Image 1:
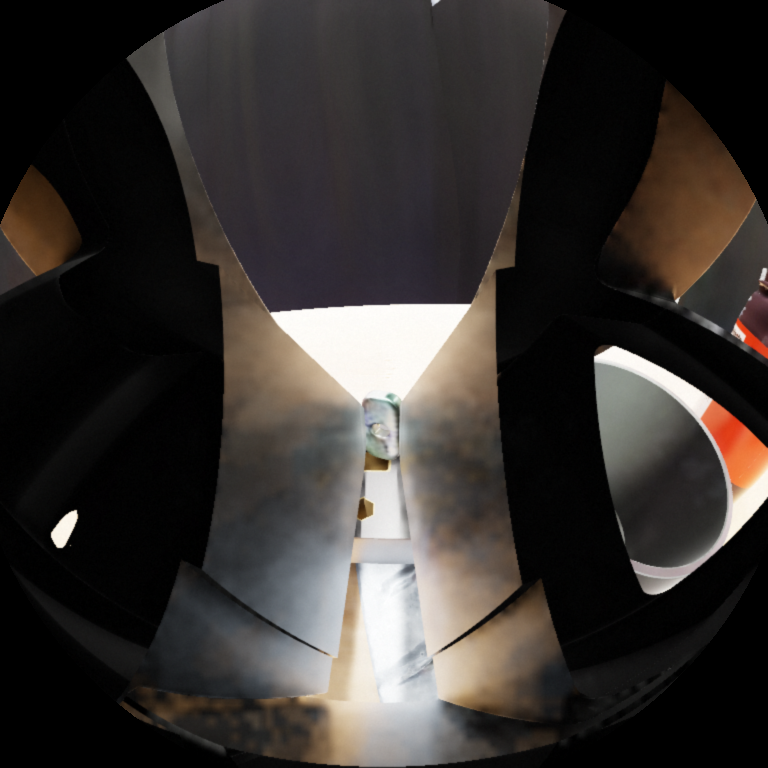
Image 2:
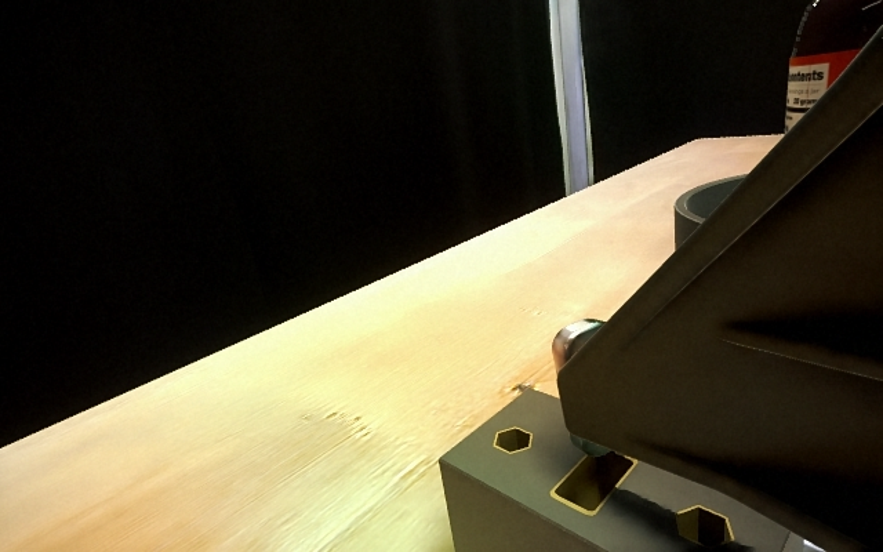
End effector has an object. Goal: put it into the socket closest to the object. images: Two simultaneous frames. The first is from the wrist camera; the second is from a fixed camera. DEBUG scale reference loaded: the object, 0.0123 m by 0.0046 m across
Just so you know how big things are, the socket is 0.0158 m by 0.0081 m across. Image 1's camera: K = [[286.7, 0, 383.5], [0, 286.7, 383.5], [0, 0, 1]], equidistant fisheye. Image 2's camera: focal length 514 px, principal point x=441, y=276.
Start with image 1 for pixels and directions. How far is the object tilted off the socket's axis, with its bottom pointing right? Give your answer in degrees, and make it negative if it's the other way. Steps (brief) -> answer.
Bottom at x=383, y=454
20 mm back along its center line: x=382, y=409
If it were straight, that would be at x=381, y=415
The difference has a component of 2.1 px right
At about 3.25 px/mm, that's 2.1 / 3.25 = 0.6 mm
Its upper end leans asin(0.6 / 20) = 2° that way, so its bottom points left
Answer: -2
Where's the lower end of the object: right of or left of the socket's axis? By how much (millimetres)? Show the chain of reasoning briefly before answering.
Bottom at x=383, y=454, socket at x=366, y=461
Gap along the axis ≈ 2.1 mm
Pushed straight in, it lands at x=383, y=458
Its miss has a component of 17.5 px right
Scale that way ≈ 2.79 px/mm
Offset = 17.5 / 2.79 = 6.3 mm
Answer: 6.3 mm right
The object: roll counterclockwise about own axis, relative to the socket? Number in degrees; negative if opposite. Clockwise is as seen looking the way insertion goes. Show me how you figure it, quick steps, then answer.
Across its bottom, its midline runs from x=370, y=451 to x=397, y=458
Matched to the socket, that would run from x=368, y=454 to x=398, y=455
So it's rolled about 19° clockwise
Answer: -19
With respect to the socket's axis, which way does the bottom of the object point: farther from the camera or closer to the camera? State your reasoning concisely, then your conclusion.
If it were straight, the object would be seen about 37° from end-on
It's seen about 45° from end-on
Its upper end leans 45 - 37 = 8° farther from the camera, so its bottom points closer to the camera
Answer: closer
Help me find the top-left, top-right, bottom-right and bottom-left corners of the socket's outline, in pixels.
x=346, y=451, x=388, y=452, x=388, y=470, x=343, y=469
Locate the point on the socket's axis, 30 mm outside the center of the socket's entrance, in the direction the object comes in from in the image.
x=357, y=399
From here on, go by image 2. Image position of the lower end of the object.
x=604, y=447
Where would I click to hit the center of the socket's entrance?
x=594, y=476
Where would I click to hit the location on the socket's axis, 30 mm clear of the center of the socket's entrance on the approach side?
x=585, y=331
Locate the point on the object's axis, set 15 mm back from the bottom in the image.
x=590, y=376
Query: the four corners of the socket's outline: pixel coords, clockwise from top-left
x=596, y=446, x=635, y=461, x=592, y=513, x=552, y=492
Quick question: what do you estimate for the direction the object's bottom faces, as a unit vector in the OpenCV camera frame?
[0.24, 0.95, 0.21]
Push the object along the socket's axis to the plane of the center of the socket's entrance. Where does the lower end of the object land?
x=605, y=456
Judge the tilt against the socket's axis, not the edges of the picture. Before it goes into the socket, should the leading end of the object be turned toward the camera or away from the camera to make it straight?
away
